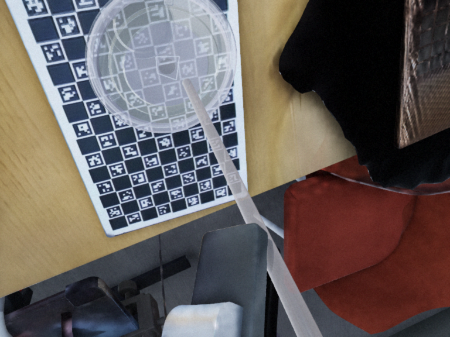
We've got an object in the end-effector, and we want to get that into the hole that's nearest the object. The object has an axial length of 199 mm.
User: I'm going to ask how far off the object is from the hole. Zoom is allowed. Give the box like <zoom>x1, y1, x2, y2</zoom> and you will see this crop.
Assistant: <zoom>140, 10, 240, 110</zoom>
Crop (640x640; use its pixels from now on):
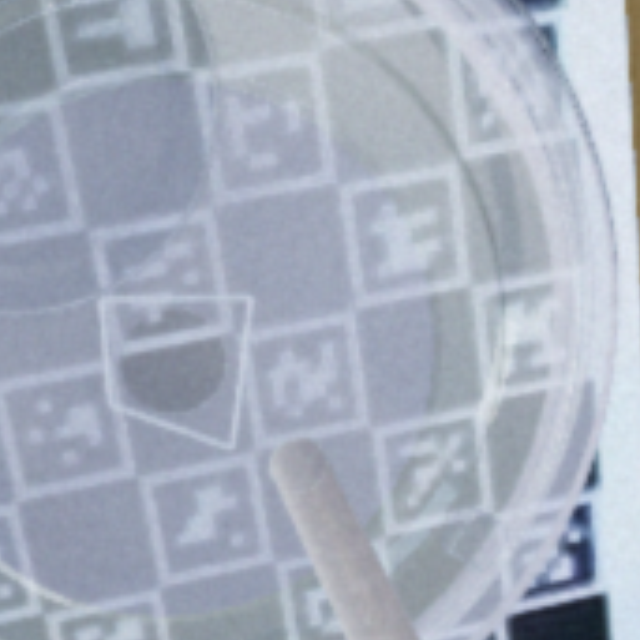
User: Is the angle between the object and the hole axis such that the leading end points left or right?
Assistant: right
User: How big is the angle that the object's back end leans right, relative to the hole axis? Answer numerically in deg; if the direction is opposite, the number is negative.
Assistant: -3
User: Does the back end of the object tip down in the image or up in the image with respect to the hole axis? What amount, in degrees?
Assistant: down, 1 degree
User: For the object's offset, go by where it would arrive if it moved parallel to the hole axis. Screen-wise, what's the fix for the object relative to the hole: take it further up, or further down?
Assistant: Take it further up on the screen.
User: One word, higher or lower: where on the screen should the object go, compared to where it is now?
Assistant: higher
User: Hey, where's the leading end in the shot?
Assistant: [298, 464]
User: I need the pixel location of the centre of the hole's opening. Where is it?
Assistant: [189, 365]
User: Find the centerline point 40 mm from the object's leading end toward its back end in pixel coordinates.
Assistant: [379, 631]
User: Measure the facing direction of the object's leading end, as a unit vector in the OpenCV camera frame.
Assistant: [-0.26, -0.56, 0.78]
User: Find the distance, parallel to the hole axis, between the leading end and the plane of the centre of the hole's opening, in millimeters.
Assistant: 14.6 mm
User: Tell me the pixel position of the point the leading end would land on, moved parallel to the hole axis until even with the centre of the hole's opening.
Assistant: [268, 417]
